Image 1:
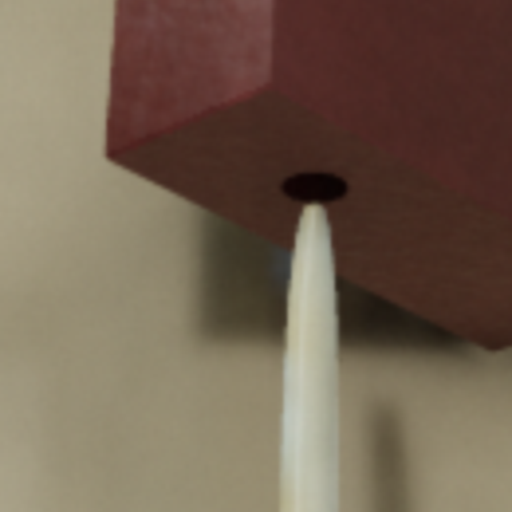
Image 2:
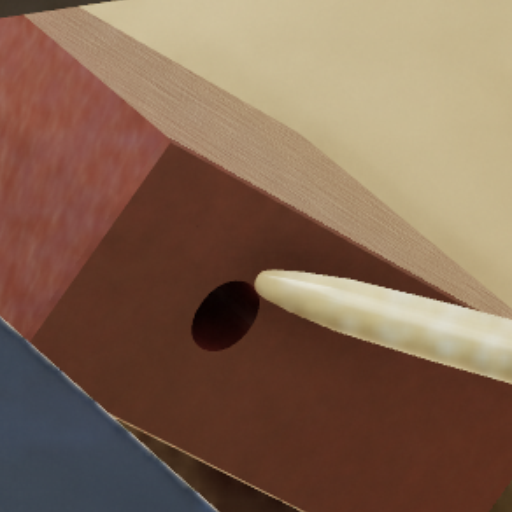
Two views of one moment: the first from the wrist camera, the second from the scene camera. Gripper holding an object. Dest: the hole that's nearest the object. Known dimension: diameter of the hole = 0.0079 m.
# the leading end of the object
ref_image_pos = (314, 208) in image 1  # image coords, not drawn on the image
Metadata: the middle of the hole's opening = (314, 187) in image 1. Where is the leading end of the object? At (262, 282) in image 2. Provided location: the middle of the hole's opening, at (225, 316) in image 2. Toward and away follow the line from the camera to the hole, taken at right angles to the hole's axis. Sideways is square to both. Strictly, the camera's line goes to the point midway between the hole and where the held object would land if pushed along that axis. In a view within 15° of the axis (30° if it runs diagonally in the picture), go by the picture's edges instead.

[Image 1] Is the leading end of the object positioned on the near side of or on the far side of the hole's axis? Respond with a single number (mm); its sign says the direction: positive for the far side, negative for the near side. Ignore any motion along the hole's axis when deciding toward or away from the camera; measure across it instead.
-9

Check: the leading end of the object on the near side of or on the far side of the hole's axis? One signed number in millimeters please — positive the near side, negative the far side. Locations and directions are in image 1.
9

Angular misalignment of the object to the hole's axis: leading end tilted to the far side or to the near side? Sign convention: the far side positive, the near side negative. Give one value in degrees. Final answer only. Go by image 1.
23

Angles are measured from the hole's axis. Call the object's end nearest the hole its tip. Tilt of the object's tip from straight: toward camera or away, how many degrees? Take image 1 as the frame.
Away, 23°

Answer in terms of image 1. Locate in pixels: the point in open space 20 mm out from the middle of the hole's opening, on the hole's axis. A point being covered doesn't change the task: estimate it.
(310, 343)

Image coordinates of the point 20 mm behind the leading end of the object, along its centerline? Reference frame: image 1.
(311, 329)

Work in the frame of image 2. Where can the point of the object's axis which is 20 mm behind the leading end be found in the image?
(371, 313)

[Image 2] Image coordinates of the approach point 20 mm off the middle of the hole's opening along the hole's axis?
(342, 418)

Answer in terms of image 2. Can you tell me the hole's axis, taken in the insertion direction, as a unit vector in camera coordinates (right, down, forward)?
[-0.57, -0.48, 0.66]

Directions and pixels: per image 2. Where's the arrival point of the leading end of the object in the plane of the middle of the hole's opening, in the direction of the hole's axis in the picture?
(221, 247)

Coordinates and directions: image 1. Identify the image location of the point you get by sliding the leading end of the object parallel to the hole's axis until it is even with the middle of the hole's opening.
(315, 153)

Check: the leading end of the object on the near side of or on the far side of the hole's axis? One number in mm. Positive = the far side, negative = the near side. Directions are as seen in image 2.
-7

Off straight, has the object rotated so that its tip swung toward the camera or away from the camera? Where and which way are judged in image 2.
Away from the camera
